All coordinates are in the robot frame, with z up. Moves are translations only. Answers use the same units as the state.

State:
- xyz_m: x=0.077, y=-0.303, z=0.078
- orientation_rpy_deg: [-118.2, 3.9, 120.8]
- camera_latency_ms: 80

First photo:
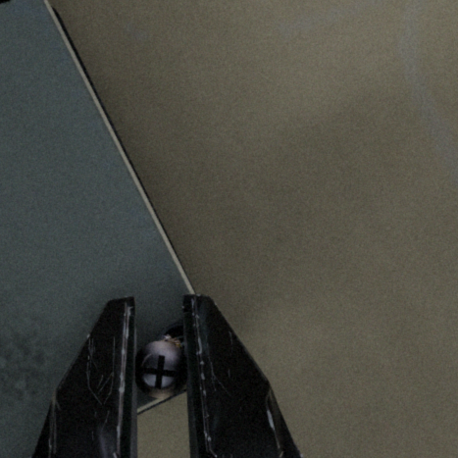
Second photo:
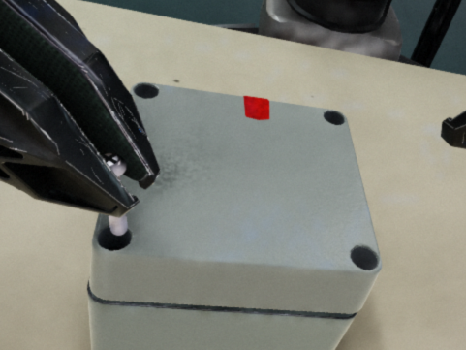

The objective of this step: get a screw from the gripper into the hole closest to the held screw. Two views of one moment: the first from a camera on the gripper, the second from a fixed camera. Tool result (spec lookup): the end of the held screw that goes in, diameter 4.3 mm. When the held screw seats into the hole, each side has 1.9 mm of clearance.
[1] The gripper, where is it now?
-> x=0.077, y=-0.303, z=0.078
